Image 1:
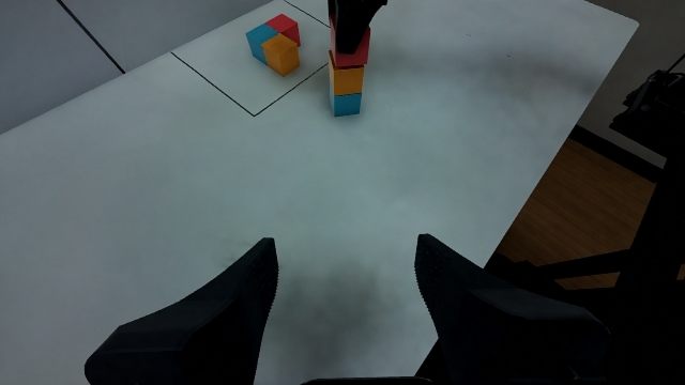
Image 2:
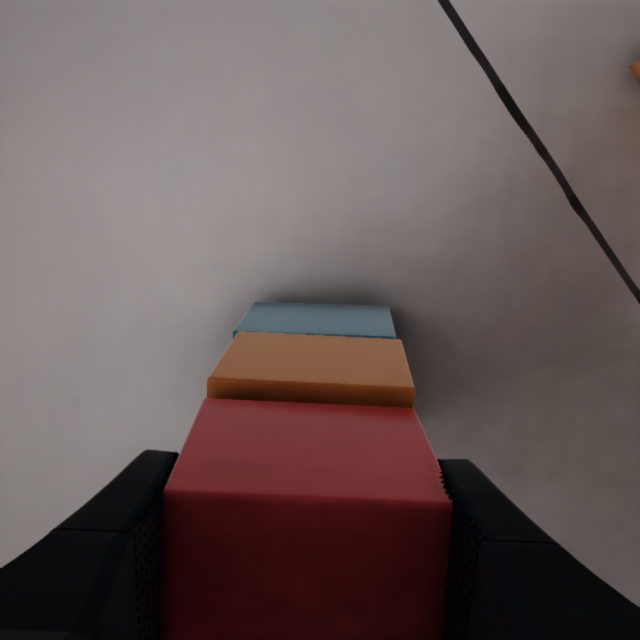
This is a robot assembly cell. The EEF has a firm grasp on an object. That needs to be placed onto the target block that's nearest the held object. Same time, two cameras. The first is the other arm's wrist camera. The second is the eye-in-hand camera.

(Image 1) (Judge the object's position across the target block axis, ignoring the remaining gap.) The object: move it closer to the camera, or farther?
Closer
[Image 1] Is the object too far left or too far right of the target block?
right
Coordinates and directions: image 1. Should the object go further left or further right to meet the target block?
left
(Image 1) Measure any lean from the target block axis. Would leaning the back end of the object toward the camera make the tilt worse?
No
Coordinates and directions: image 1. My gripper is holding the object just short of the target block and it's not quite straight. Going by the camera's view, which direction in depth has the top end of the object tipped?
Away from the camera
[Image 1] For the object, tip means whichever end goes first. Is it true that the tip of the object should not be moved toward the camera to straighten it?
Yes
